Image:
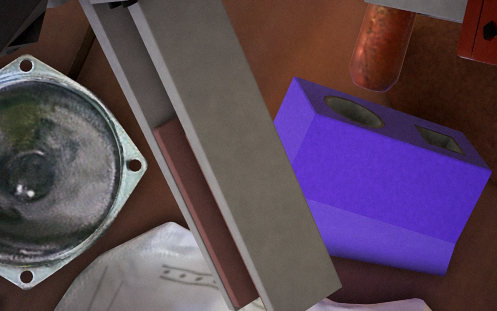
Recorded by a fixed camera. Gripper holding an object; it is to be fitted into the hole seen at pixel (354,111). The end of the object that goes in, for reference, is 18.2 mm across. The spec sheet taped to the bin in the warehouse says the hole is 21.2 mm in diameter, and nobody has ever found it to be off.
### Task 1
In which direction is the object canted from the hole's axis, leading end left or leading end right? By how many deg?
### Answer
right, 8°
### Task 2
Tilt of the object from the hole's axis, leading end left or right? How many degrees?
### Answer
right, 8°
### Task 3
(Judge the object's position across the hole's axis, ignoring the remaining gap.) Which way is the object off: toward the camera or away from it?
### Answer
Toward the camera, 19.0 mm.
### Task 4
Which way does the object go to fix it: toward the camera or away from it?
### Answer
Away from the camera, 19.0 mm.
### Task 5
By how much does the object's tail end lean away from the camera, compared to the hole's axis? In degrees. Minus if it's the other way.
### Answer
9
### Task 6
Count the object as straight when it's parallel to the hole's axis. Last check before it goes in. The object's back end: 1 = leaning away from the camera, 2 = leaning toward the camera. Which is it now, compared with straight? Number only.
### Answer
1
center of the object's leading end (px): [368, 88]
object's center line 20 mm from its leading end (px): [385, 35]
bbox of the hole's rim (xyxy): [328, 97, 380, 125]
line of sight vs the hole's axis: 74°
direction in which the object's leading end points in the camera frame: [-0.28, 0.94, 0.18]
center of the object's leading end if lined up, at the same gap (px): [371, 75]
